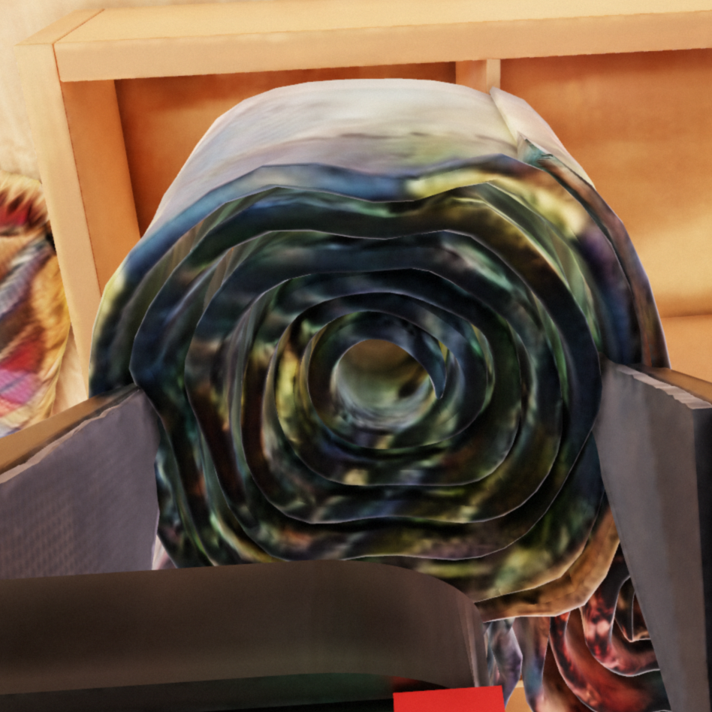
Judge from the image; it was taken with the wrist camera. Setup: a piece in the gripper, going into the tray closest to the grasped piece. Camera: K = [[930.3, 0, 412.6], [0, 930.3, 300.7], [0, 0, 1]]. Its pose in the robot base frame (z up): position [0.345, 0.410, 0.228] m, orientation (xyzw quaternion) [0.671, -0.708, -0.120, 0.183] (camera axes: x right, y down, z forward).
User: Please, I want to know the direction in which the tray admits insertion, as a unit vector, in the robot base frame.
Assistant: [0.00, 0.00, -1.00]
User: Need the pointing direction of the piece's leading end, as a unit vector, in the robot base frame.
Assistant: [0.00, -0.05, -1.00]
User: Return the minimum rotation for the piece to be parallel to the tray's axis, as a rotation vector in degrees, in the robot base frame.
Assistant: [3, 0, 0]
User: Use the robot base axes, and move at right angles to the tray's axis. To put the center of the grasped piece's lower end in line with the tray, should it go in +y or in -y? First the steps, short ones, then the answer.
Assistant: Move right ≈ -17.7 mm, along [0.00, -1.00, 0.00]
Move away from the camera ≈ -0.3 mm, along [-1.00, 0.00, 0.00]
y: -17.7 × -1.0 + -0.3 × 0.0 = 17.7 mm
So: +y
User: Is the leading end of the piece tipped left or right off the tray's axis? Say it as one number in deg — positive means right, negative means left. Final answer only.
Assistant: 3
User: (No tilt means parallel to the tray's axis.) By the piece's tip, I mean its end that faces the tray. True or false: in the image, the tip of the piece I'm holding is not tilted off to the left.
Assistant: True
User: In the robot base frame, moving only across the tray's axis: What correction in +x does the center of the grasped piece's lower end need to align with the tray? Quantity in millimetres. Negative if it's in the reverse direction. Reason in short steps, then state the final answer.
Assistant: Move right ≈ -17.7 mm, along [0.00, -1.00, 0.00]
Move away from the camera ≈ -0.3 mm, along [-1.00, 0.00, 0.00]
x: -17.7 × 0.0 + -0.3 × -1.0 = 0.3 mm
So: 0.3
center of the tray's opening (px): (295, 267)
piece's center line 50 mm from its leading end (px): (385, 393)
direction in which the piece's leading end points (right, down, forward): [-0.04, -0.42, 0.91]
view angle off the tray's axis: 23°
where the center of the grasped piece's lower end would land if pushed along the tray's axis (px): (380, 263)
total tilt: 3°
